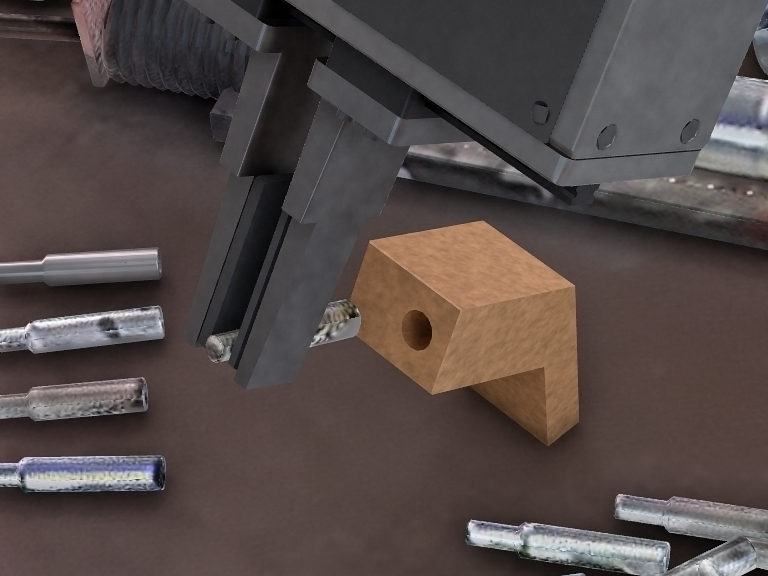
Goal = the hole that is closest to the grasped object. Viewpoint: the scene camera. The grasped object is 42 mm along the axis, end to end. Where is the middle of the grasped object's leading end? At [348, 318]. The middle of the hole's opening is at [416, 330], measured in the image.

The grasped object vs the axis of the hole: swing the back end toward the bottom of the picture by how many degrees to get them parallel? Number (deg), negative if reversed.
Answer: -1
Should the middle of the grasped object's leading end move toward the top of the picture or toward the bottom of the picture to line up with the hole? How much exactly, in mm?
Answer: 6.1 mm down
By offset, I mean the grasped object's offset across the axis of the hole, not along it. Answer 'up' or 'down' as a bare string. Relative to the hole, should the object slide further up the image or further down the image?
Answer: down
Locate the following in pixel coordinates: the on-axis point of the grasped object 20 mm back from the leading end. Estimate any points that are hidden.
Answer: [286, 332]
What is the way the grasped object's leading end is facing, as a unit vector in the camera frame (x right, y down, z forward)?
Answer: [0.68, -0.15, 0.71]
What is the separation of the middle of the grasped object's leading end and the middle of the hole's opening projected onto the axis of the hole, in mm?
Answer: 21.6
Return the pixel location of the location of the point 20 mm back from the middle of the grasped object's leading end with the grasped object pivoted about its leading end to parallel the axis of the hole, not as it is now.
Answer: [286, 331]
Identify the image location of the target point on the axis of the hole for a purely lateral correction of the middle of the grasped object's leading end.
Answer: [353, 344]
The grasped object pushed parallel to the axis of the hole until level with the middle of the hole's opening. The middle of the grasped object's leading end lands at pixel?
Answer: [411, 305]
